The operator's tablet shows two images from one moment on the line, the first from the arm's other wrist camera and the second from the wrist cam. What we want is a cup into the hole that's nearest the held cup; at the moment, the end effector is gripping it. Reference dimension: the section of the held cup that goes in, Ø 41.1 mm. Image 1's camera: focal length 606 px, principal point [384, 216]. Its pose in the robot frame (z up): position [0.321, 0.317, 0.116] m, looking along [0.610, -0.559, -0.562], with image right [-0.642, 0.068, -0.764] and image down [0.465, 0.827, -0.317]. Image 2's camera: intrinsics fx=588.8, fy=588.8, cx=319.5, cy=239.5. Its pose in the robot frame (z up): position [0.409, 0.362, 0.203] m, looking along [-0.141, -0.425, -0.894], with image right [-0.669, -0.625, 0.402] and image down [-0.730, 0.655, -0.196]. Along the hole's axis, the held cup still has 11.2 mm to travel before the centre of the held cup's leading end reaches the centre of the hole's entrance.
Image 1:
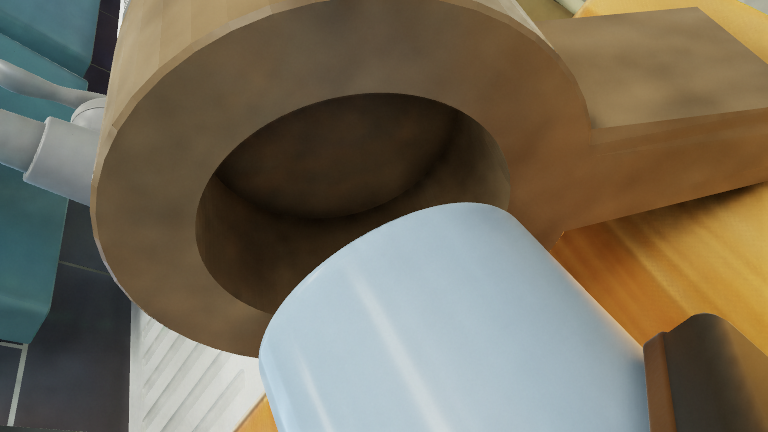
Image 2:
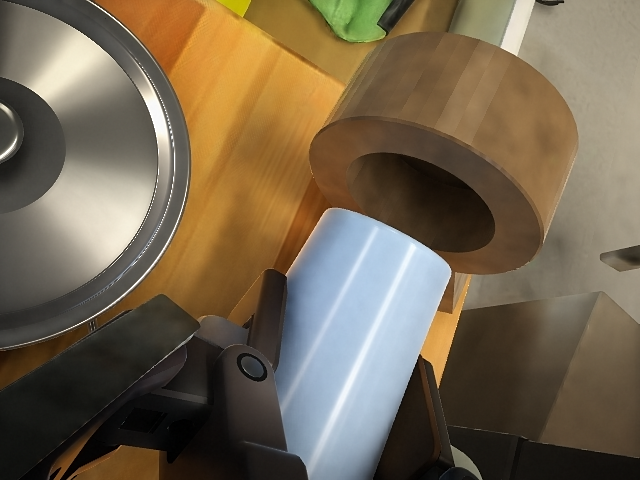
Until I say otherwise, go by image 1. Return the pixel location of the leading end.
[395, 304]
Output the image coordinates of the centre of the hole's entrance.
[359, 227]
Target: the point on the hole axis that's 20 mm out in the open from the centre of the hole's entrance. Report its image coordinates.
[392, 350]
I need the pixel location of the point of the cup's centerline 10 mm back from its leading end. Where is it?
[433, 368]
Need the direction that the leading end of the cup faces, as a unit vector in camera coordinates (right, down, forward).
[-0.46, -0.69, 0.56]
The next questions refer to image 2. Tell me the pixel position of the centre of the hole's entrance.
[417, 206]
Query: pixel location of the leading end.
[388, 239]
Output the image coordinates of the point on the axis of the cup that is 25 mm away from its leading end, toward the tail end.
[347, 321]
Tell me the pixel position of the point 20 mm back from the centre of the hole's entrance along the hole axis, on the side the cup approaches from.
[387, 266]
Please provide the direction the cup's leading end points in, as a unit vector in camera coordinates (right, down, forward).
[0.46, -0.88, 0.12]
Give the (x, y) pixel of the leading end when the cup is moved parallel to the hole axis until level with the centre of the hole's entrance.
[405, 207]
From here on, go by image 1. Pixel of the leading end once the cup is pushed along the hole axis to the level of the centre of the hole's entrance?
[377, 242]
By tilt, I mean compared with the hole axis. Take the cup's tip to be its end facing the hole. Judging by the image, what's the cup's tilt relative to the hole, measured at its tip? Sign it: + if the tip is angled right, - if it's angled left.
-14°
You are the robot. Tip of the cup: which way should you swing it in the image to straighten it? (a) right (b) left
a
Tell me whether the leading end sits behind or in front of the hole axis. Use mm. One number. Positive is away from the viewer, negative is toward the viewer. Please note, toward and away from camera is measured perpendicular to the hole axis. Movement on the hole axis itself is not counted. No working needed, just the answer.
4.0
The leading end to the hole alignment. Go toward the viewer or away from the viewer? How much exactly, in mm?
4.0 mm toward
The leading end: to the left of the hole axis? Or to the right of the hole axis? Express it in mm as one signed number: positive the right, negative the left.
1.8
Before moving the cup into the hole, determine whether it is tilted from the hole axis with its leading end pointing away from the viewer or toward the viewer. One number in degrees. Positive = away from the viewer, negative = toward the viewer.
-7
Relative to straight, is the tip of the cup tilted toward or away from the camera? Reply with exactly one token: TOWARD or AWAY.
TOWARD
